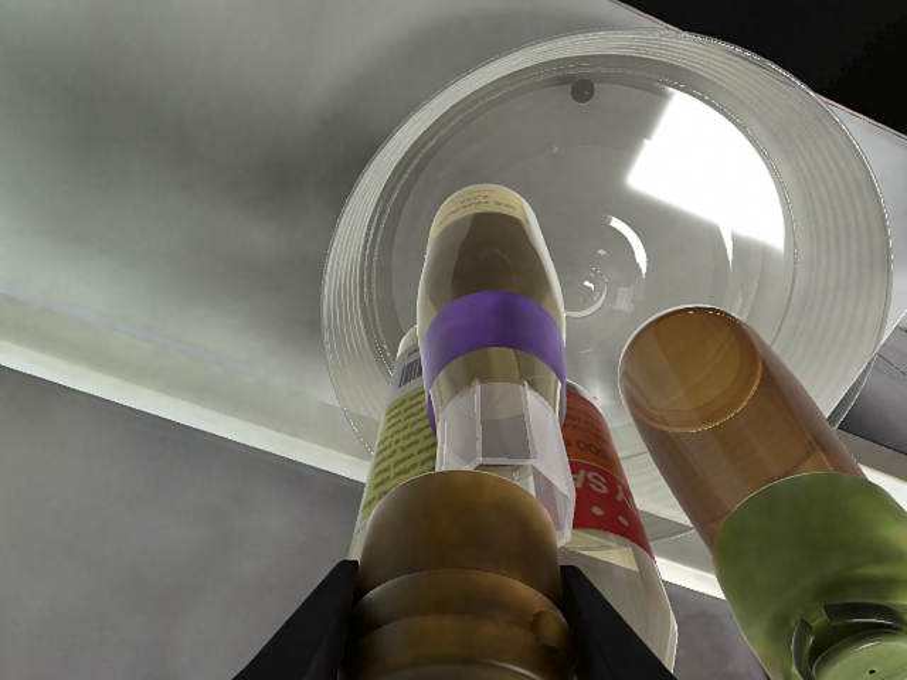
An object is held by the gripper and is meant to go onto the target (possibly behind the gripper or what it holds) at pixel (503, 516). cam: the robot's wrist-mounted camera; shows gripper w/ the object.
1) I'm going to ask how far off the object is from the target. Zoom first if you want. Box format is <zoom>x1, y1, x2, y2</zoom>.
<zoom>250, 270, 660, 680</zoom>
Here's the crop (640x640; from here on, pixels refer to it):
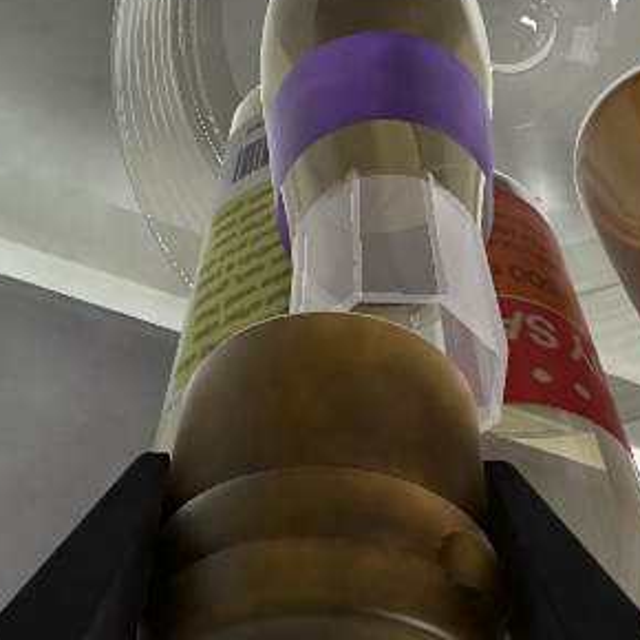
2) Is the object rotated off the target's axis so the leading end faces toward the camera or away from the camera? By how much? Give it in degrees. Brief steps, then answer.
Leading end at [329, 416]
20 mm back along its center line: [324, 576]
If it were straight, that would be at [325, 561]
The difference has a component of 16.2 px away from the camera
At about 7.27 px/mm, that's 16.2 / 7.27 = 2.2 mm
Its rear end leans asin(2.2 / 20) = 6° that way, so its leading end points toward the camera
So: toward, 6°
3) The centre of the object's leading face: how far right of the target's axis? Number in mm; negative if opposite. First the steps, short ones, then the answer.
Leading end at [329, 416], target at [395, 383]
Gap along the axis ≈ 6.7 mm
Pushed straight on, it lands at [329, 378]
Its miss has a component of 65.1 px left
Scale that way ≈ 8.2 px/mm
Offset = 65.1 / 8.2 = 7.9 mm
So: -7.9
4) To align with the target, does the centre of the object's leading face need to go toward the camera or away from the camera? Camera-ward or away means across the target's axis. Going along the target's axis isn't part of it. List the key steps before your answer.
Leading end at [329, 416], target at [395, 383]
Gap along the axis ≈ 6.7 mm
Pushed straight on, it lands at [329, 378]
Its miss has a component of 6.4 px toward the camera
Scale that way ≈ 6.5 px/mm
Offset = 6.4 / 6.5 = 1.0 mm
So: away
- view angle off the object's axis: 49°
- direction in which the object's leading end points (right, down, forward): [0.03, -0.52, 0.85]
